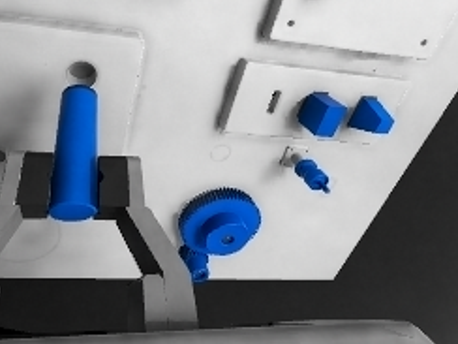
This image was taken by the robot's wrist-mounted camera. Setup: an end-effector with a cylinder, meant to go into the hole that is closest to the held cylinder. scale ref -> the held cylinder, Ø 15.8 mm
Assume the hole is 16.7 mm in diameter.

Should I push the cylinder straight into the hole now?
Not yet. Tilt the cylinder's back end 21.1 deg towards the camera, pivoting on its leading end. Move the cylinder 4.8 mm away from the camera. Then push it straight in.
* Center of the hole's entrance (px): [81, 75]
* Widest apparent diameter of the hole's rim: 31 px
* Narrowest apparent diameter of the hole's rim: 28 px
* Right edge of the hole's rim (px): [96, 76]
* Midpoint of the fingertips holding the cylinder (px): [75, 156]
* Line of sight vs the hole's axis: 24.7 deg
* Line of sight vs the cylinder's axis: 49.6 deg
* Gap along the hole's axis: 31.7 mm
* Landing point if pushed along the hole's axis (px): [81, 67]
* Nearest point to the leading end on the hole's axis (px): [79, 105]
